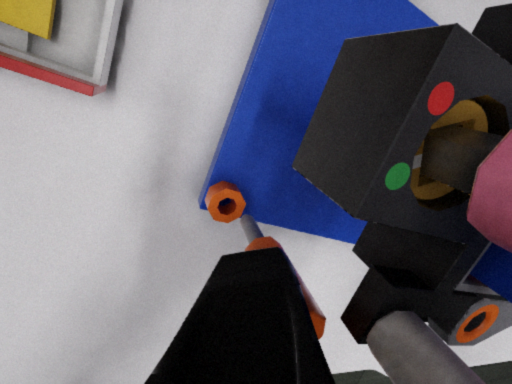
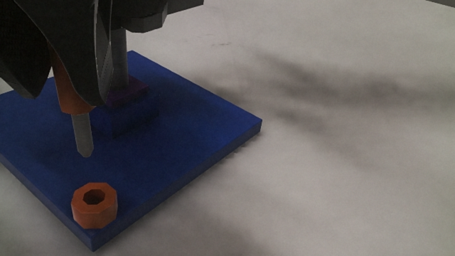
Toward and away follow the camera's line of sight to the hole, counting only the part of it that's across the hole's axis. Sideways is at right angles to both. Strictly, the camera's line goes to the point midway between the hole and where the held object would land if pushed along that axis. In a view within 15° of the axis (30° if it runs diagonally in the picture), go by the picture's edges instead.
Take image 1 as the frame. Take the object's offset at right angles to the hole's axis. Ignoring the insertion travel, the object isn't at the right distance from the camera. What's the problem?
It's too close to the camera.

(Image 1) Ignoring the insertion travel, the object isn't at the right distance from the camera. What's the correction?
Move it farther from the camera.

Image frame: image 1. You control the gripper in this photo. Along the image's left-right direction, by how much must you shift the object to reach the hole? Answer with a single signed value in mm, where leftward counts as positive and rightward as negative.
+5.8 mm

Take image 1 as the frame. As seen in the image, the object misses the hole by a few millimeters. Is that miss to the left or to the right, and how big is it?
To the right, 5.8 mm

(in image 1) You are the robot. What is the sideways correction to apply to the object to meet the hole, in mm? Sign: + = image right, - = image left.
-5.8 mm
